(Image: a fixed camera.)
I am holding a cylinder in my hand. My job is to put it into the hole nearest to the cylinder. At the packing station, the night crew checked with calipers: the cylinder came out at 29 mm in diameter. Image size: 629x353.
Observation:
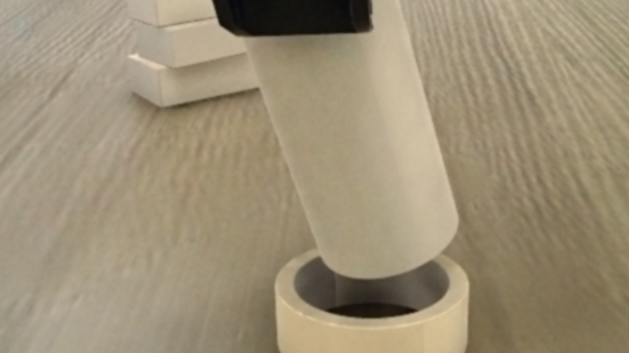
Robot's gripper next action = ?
Tilt the cylinder's tail end 15 deg right and 11 deg to the far side, pivoting on its leading end. Shift the cylinder 3.7 mm left and 2.2 mm to the far side. Then slide it straight in.
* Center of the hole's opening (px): [371, 279]
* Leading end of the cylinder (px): [388, 234]
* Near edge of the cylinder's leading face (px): [392, 276]
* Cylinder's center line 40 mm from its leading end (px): [333, 63]
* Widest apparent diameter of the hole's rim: 156 px
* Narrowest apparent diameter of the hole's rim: 70 px
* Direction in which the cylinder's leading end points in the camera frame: [0.31, 0.80, 0.52]
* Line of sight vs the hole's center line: 63 deg
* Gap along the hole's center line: 11.6 mm
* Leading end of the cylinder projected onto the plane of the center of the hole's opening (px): [388, 284]
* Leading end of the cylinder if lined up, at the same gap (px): [370, 230]
